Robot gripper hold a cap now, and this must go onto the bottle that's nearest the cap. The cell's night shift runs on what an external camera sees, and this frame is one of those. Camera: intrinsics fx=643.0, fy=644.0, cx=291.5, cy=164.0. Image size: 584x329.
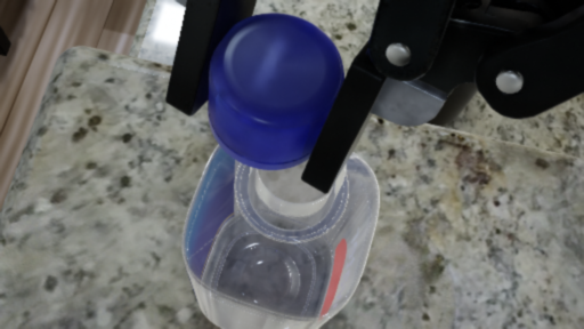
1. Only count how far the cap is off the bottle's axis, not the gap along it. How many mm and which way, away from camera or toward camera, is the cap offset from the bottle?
8 mm away from the camera.
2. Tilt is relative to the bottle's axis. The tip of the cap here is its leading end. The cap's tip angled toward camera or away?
toward
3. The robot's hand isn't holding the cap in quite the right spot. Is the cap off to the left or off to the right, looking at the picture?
It's off to the left.
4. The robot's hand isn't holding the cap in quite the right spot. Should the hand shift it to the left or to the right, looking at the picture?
It should shift it to the right.
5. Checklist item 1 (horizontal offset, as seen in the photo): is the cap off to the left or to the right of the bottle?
Left
